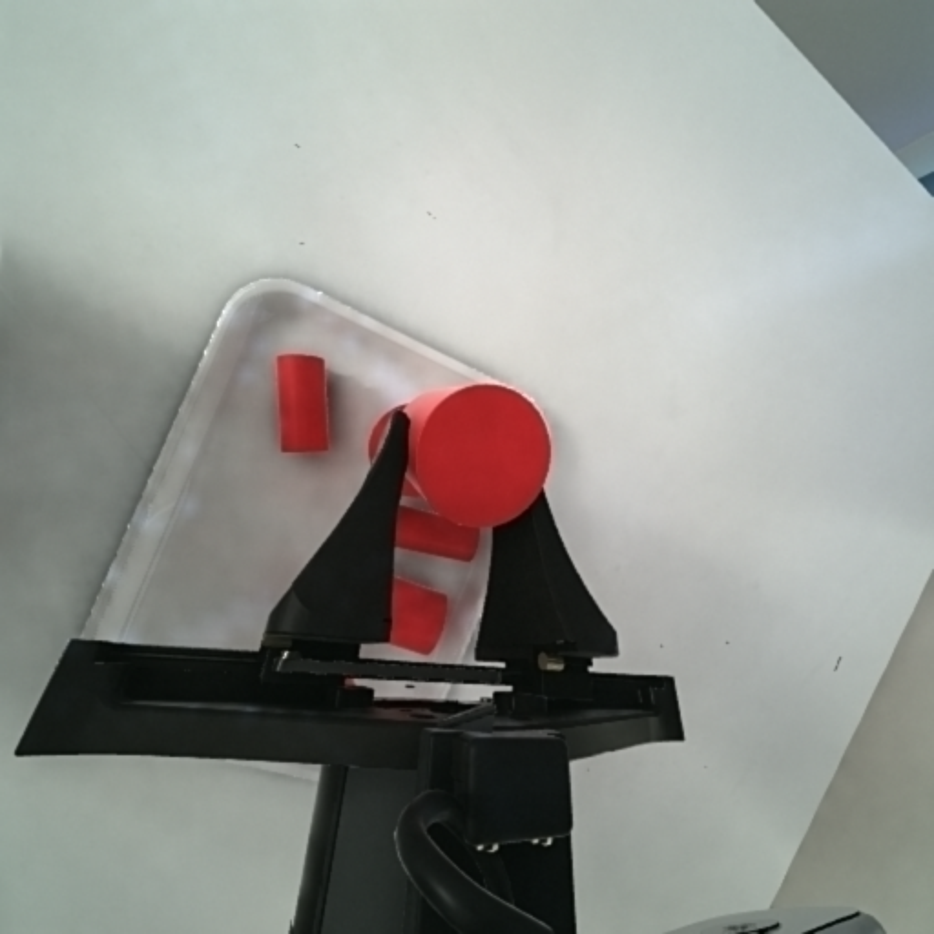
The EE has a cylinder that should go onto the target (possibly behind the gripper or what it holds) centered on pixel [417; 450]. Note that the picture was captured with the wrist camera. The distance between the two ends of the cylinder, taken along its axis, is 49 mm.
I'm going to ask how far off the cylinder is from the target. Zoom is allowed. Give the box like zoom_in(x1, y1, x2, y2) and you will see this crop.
zoom_in(280, 340, 510, 570)
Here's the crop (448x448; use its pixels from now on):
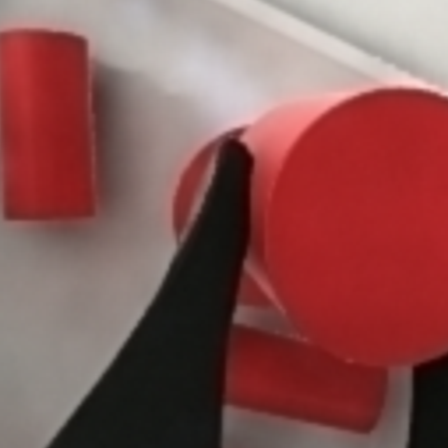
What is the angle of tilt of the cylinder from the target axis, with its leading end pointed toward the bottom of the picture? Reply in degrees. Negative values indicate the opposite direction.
-5
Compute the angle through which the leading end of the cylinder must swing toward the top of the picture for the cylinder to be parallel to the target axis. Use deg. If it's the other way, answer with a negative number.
-5
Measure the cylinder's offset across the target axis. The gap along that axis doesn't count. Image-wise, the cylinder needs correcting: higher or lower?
Lower
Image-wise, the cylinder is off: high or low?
High
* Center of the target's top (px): x=266, y=216
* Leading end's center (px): x=322, y=200
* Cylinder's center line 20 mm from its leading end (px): x=349, y=210
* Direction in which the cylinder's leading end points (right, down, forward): [-0.31, -0.16, 0.94]
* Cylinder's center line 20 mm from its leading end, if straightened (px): x=338, y=201
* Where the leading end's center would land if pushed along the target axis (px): x=310, y=199
